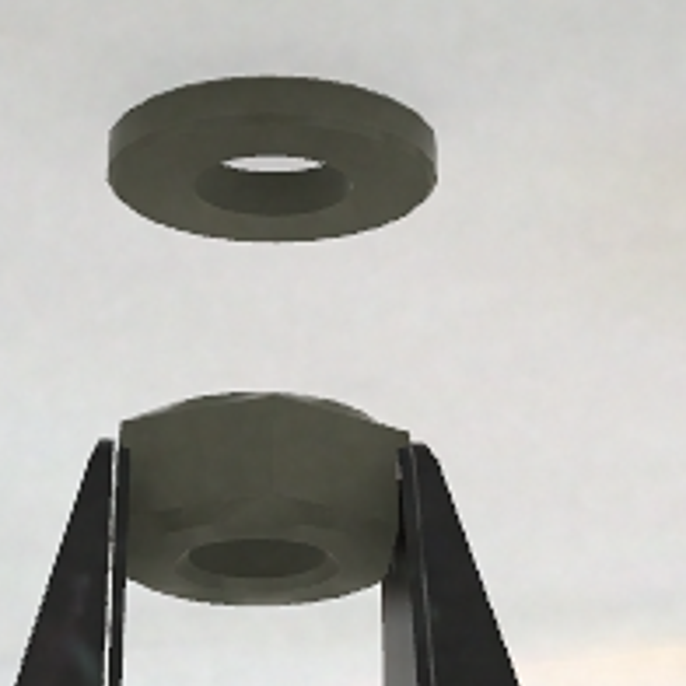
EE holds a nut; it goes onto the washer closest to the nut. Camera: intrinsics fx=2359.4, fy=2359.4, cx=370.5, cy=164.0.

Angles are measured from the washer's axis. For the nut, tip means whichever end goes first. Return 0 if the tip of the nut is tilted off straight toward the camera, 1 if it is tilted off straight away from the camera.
1

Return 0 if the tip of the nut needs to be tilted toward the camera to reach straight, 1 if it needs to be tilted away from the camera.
0

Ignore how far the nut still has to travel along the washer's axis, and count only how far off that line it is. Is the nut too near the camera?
Yes

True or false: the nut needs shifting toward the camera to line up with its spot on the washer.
False

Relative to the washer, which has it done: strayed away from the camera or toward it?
toward
